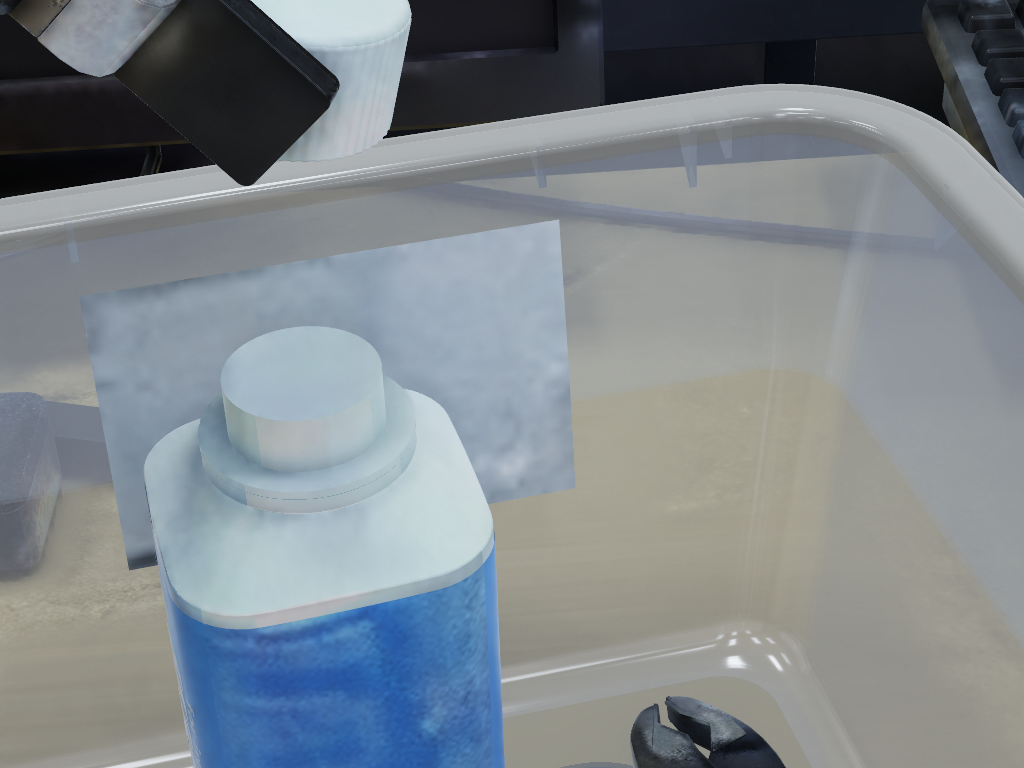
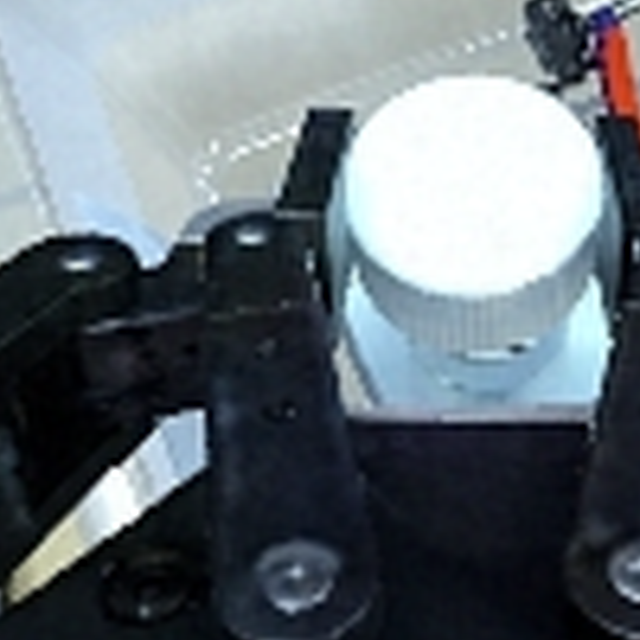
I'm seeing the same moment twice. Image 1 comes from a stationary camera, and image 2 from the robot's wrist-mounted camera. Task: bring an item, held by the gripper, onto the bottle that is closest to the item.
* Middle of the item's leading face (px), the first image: (267, 99)
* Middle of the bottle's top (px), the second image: (490, 293)
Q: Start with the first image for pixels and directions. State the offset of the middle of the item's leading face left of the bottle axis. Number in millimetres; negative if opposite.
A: 1
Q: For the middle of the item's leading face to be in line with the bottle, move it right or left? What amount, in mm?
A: Right, 1 mm
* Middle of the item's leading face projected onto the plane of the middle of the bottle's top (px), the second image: (464, 304)
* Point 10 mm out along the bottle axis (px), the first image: (295, 324)
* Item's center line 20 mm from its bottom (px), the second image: (472, 177)
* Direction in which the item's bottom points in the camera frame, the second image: [-0.03, 0.52, 0.86]
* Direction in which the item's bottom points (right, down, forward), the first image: [-0.22, 0.81, 0.55]
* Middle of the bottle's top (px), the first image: (301, 372)
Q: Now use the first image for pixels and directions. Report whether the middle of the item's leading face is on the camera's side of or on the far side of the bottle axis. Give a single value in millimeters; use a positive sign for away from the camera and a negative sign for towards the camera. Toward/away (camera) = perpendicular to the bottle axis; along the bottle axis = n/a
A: 6
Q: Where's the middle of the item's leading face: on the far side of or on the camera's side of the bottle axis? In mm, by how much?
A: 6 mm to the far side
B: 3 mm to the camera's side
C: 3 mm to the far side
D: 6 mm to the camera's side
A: A
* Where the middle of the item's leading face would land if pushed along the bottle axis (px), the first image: (295, 352)
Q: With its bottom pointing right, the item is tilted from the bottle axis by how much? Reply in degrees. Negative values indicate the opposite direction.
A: -15
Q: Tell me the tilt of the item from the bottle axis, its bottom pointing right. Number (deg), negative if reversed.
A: -15
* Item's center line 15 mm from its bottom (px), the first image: (281, 15)
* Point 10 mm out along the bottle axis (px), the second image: (493, 282)
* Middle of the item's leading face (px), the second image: (476, 242)
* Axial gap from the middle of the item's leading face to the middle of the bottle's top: 50 mm
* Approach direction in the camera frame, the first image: [0.03, 0.81, 0.59]
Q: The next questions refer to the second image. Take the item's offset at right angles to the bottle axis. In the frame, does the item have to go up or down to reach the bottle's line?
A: It has to go up in the frame.
